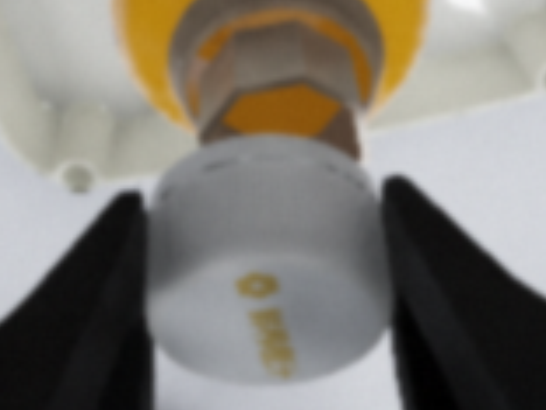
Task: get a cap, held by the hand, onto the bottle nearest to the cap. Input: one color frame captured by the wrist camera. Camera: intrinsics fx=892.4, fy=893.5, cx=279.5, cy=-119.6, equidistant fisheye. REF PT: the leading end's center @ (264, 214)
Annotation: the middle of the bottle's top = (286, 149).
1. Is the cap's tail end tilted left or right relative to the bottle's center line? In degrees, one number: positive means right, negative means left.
-1

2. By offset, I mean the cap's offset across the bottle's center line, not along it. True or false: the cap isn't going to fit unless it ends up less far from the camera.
True

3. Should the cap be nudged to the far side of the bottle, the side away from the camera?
No

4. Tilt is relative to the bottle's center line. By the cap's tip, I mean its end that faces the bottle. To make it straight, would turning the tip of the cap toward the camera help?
No

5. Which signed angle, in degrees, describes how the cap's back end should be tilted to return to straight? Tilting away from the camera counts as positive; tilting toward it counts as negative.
-7°

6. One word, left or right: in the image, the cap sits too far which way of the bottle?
left

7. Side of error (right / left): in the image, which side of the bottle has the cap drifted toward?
Left

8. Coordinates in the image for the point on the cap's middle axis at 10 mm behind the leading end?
(267, 272)

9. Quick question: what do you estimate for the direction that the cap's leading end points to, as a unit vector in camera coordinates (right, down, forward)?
[-0.05, -0.46, 0.88]

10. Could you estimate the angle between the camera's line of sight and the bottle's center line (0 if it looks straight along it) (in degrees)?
38°

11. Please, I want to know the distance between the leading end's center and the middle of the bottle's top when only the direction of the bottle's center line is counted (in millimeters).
12.1 mm

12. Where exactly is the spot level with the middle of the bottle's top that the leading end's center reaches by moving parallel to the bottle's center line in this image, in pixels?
(260, 159)
